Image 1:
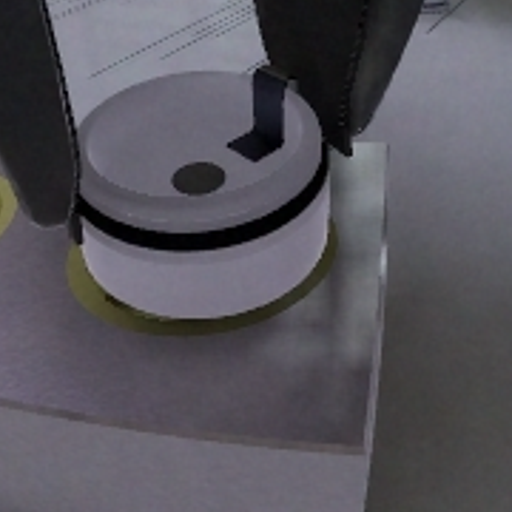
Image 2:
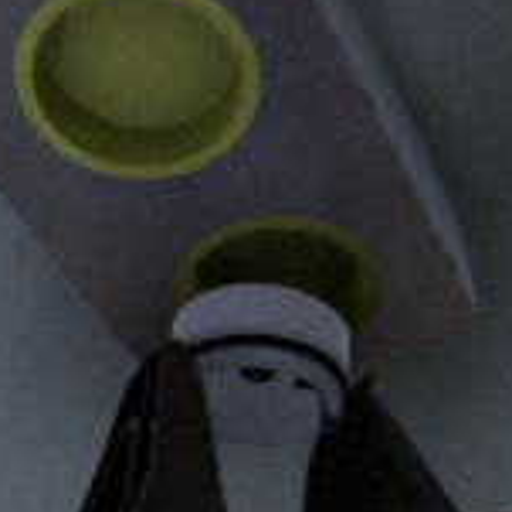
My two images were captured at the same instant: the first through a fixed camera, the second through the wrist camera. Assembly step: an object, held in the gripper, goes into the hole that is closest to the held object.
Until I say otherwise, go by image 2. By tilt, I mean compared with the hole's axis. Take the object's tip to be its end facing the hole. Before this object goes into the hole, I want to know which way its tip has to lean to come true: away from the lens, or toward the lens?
Away from the lens
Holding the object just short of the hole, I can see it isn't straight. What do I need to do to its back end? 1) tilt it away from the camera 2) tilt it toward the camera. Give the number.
2
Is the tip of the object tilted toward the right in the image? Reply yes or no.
yes
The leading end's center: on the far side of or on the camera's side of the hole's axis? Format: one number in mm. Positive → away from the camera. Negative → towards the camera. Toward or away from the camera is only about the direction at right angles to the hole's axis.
+4
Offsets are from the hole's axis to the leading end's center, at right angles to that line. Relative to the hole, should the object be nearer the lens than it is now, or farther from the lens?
Nearer
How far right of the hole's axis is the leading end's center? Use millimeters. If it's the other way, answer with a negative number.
-3
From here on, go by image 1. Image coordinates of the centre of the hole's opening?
[200, 242]
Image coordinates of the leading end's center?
[204, 228]
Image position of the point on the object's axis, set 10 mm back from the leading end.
[196, 154]
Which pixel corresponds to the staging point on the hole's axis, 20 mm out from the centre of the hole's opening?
[176, 88]
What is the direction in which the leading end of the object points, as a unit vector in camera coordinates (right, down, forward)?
[0.11, 0.80, 0.59]
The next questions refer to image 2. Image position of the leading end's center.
[260, 335]
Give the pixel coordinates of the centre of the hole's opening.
[278, 294]
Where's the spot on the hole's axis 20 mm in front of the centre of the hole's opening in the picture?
[282, 394]
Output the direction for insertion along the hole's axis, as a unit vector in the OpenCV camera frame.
[-0.03, -0.50, 0.87]
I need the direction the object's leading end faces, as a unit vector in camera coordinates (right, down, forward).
[0.04, -0.59, 0.80]
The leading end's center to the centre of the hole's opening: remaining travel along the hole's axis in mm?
5 mm
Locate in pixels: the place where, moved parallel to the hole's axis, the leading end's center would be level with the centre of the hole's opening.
[259, 311]
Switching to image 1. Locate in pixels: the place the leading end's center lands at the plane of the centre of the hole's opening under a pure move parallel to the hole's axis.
[209, 265]
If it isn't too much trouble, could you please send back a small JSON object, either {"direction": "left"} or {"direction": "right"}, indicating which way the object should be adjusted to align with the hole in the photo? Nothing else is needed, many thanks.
{"direction": "left"}
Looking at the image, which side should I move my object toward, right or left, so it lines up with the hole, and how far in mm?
Left, 1 mm
